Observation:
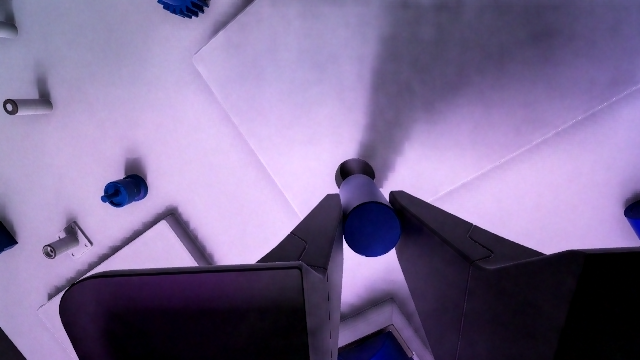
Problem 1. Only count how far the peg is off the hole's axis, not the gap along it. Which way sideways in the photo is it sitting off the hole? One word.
right

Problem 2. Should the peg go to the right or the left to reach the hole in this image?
The left

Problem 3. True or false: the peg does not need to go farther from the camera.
True

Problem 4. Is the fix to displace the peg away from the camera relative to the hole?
No

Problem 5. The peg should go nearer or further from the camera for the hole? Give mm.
Nearer, 4.5 mm.

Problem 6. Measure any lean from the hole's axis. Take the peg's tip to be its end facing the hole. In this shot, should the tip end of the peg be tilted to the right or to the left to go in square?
It should be tilted to the right.

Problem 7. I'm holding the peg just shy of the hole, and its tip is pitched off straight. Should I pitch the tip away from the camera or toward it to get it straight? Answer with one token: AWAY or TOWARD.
TOWARD

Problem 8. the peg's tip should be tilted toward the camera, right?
yes

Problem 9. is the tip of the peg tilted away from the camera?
yes
